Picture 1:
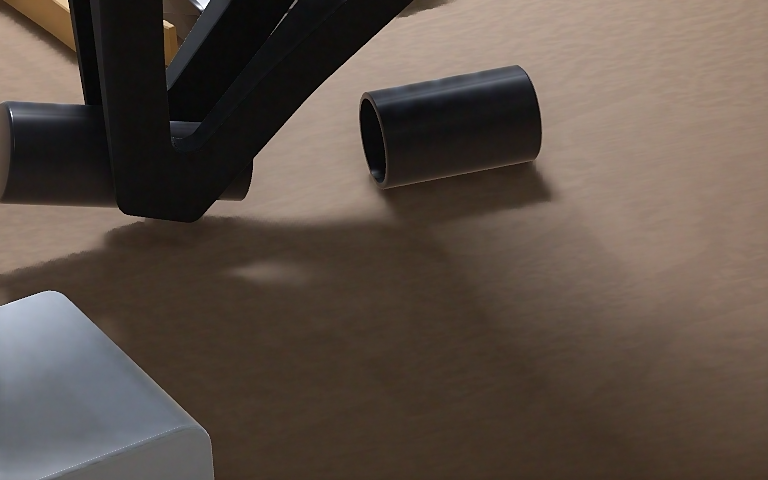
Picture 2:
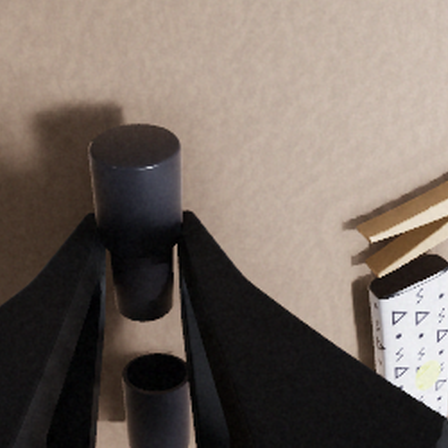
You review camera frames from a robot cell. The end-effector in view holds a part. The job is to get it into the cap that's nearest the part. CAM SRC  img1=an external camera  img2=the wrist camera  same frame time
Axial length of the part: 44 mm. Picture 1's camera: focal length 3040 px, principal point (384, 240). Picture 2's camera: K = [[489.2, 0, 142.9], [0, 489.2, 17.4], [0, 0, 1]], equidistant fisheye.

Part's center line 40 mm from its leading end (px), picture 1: (19, 152)
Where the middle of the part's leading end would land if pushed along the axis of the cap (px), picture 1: (375, 137)
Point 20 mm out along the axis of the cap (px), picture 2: (154, 313)
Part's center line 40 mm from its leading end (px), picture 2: (135, 159)
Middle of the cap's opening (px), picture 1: (372, 140)

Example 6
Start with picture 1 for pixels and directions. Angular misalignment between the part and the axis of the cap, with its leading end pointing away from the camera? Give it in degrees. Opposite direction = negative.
7.6

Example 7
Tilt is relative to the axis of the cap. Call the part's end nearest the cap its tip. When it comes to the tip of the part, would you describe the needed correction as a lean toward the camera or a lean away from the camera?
Toward
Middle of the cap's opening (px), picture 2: (156, 372)

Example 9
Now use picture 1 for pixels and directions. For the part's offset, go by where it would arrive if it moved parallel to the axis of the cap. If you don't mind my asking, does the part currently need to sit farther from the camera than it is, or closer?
farther

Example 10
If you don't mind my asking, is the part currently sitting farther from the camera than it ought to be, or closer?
closer

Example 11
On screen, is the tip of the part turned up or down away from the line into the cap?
down

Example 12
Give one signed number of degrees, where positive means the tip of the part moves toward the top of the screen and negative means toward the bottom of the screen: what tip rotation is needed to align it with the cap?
12.4
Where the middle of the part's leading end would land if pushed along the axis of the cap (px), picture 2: (148, 376)
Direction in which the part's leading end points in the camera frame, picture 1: [0.93, 0.03, 0.36]
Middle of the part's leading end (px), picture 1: (241, 162)
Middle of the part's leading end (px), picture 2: (144, 301)
